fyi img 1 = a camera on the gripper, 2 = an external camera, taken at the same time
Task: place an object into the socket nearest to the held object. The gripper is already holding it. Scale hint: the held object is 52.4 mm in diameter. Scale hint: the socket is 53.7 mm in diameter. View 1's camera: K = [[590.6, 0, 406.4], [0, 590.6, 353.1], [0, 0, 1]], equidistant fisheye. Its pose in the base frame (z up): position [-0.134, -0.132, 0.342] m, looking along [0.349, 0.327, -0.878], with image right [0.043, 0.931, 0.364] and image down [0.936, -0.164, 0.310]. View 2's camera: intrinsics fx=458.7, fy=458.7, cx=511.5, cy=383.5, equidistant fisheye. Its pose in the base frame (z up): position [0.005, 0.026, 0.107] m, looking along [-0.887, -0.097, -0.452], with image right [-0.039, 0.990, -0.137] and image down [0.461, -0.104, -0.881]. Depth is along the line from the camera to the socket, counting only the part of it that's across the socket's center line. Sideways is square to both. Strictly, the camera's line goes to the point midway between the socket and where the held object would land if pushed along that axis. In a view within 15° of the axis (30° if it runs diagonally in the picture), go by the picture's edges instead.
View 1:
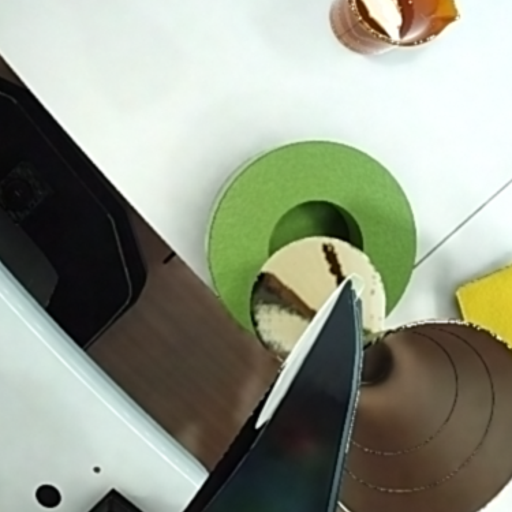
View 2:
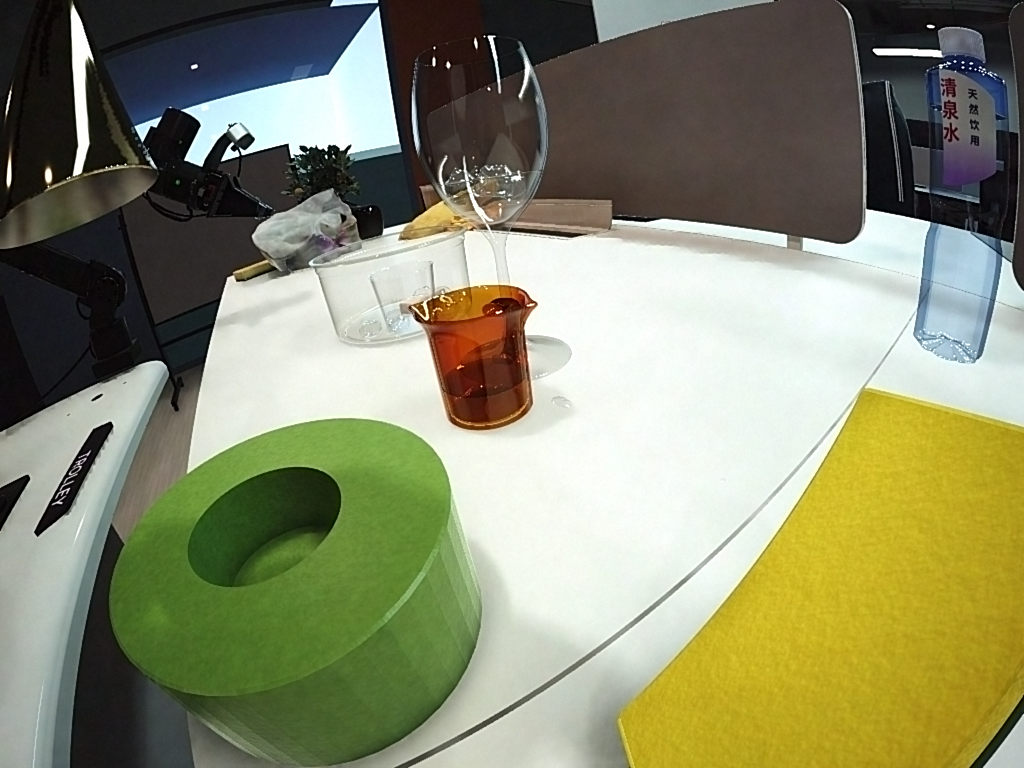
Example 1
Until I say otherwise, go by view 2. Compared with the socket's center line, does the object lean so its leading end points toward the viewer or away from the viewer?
toward

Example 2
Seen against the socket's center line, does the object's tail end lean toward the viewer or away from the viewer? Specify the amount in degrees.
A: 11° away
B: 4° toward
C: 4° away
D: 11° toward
C

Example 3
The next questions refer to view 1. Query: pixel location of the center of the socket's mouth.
(316,249)

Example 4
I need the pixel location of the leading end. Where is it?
(318,305)

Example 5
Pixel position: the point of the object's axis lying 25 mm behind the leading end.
(330,319)

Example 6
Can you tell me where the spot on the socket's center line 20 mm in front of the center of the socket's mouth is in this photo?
(325,254)

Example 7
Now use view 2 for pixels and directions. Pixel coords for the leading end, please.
(72,208)

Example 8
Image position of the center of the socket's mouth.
(260,519)

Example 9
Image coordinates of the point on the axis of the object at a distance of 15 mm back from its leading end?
(63,157)

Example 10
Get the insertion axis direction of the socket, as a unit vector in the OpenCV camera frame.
[0.14, 0.88, 0.45]

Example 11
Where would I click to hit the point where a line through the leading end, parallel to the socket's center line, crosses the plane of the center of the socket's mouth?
(203,525)

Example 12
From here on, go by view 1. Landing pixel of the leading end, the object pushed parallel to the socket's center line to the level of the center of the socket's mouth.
(276,261)

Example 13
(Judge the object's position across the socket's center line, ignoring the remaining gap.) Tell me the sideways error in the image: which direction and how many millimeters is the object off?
Left, 22.6 mm

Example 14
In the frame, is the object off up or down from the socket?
down
